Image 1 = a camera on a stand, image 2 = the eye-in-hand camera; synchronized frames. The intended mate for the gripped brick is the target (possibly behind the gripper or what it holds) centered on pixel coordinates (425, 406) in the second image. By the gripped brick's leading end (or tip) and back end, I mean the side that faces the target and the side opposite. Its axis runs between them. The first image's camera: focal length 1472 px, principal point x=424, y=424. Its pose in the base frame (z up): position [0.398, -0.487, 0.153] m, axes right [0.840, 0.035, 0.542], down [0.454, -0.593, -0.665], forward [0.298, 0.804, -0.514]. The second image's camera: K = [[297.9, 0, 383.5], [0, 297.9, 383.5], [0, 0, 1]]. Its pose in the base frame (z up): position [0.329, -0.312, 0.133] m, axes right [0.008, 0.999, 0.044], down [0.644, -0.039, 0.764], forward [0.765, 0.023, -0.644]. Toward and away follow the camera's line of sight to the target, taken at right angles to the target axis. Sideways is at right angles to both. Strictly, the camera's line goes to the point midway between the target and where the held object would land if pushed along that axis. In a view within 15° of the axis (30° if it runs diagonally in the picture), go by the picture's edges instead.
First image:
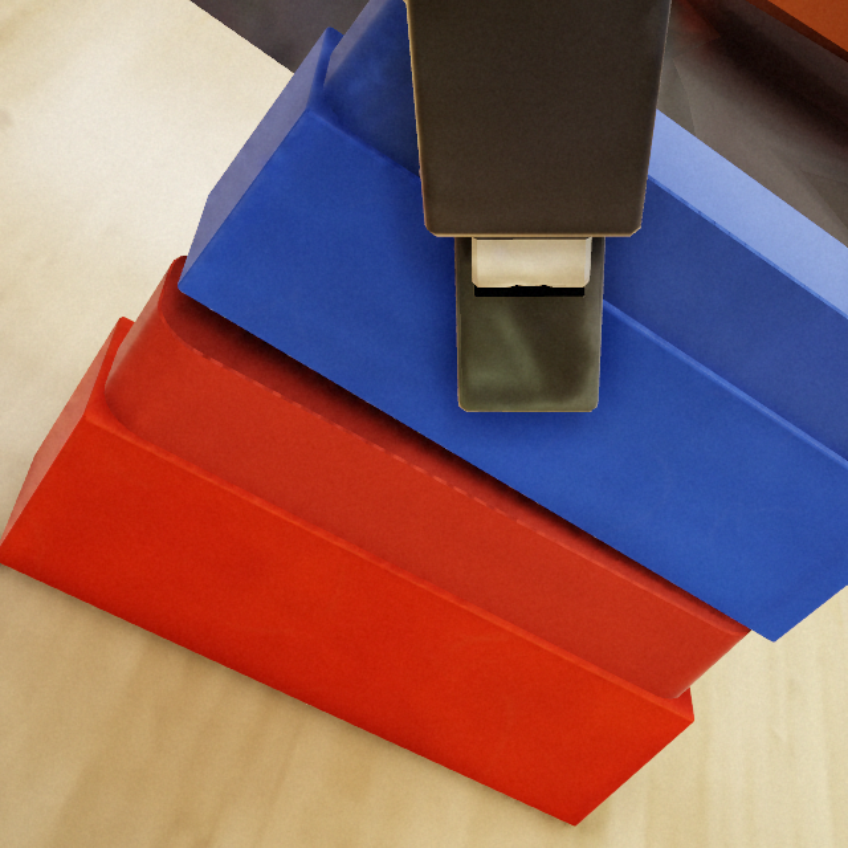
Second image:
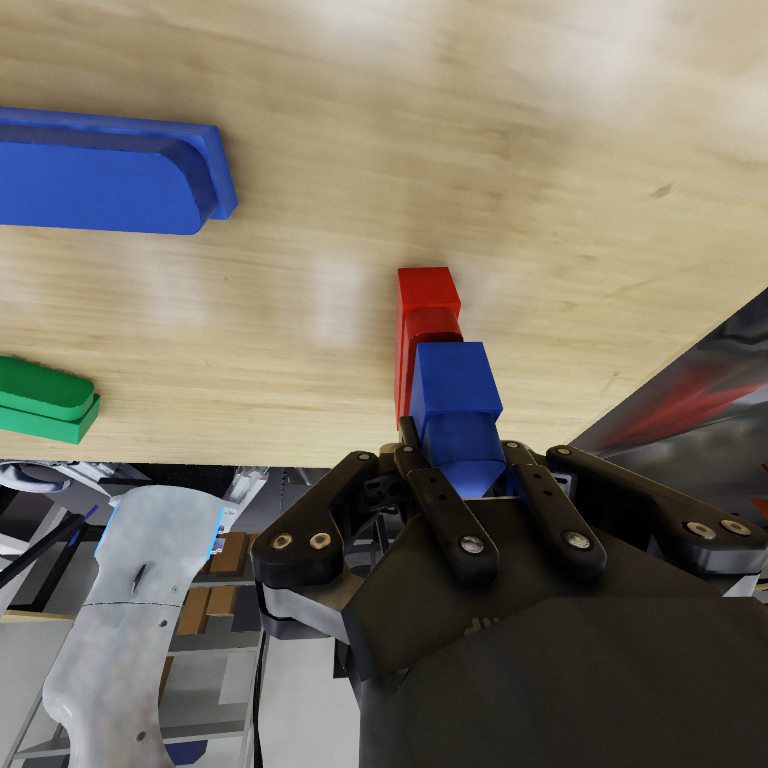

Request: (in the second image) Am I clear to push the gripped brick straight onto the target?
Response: No. Tilt the gripped brick's back end 2° toward the camera, pivoting on its leading end. Shift the gripped brick 4.0 mm left and 3.1 mm toward the camera. Then push it straight on.
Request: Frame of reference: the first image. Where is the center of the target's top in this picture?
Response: x=478, y=449
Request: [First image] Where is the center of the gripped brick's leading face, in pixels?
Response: x=500, y=425
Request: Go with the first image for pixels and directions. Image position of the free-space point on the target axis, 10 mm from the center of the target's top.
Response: x=511, y=411
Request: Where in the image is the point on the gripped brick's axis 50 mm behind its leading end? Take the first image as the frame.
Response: x=690, y=228
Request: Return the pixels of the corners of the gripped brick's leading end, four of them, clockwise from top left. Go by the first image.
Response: x=208, y=192, x=753, y=531, x=775, y=644, x=175, y=289
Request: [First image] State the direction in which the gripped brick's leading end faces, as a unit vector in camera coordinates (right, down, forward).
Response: [-0.58, 0.63, 0.52]
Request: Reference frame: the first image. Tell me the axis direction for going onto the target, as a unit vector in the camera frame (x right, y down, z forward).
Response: [-0.54, 0.66, 0.51]
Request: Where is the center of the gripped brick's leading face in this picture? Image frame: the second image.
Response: x=433, y=412
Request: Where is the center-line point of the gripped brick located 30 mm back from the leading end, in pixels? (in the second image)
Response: x=439, y=457
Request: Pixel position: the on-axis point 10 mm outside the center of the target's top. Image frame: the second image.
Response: x=427, y=419
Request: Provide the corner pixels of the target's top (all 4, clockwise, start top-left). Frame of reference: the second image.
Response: x=408, y=332, x=468, y=330, x=435, y=450, x=400, y=452
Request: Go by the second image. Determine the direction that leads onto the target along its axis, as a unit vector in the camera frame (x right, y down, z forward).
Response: [-0.04, -0.76, 0.64]
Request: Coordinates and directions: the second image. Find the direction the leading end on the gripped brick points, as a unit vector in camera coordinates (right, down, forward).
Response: [-0.02, -0.79, 0.61]
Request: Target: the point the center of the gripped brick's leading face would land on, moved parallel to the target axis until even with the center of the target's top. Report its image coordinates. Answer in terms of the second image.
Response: x=432, y=408
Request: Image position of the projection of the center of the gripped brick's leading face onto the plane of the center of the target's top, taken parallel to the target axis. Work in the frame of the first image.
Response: x=488, y=439
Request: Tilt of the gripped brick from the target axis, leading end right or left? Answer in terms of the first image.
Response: left
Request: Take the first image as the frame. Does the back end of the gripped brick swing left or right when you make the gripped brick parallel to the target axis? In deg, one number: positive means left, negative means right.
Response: +3
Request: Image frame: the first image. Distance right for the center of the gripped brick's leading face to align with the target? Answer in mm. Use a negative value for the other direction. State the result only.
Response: -0.2
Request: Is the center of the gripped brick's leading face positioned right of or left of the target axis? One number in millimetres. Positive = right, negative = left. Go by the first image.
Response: +0.2
